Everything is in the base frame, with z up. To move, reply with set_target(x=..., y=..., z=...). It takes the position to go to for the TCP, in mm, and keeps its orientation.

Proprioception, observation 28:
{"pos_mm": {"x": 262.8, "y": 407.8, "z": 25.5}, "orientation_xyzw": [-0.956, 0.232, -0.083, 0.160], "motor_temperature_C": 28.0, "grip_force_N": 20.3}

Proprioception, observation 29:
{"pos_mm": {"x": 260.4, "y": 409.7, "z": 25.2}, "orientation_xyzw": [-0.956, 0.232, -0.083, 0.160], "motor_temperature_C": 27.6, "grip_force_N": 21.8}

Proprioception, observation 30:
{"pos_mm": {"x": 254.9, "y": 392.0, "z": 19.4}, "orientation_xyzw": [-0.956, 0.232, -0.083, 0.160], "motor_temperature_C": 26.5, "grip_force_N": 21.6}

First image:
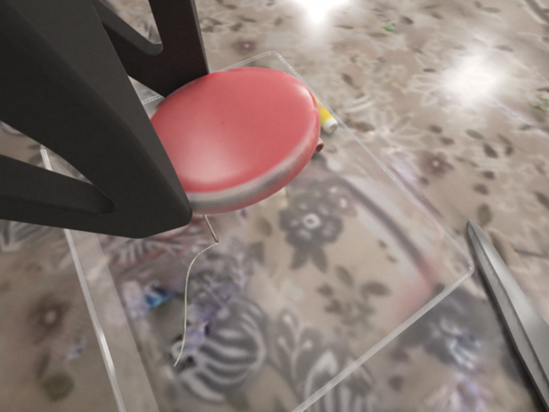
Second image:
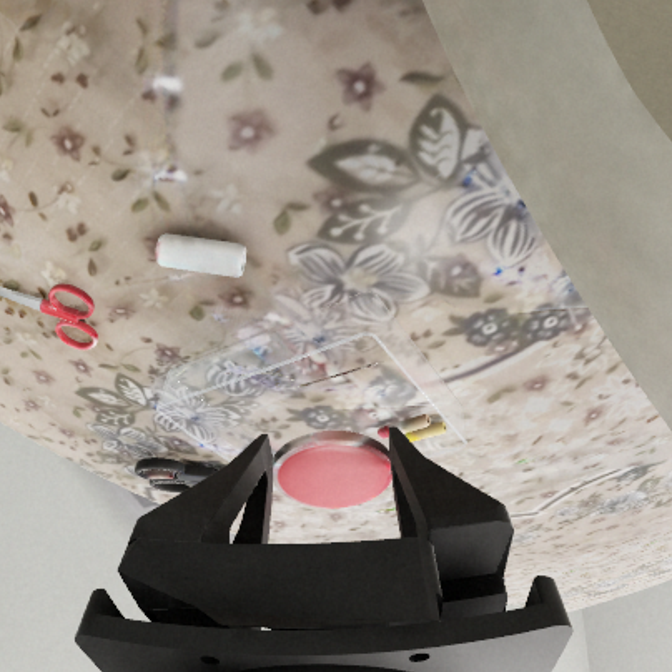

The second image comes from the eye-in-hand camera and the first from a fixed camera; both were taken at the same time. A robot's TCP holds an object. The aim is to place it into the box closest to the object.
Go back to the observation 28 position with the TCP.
set_target(x=262.8, y=407.8, z=25.5)
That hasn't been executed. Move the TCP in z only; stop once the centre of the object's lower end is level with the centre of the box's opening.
set_target(x=254.9, y=392.0, z=4.0)
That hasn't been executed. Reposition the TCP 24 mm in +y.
set_target(x=254.9, y=416.0, z=19.4)
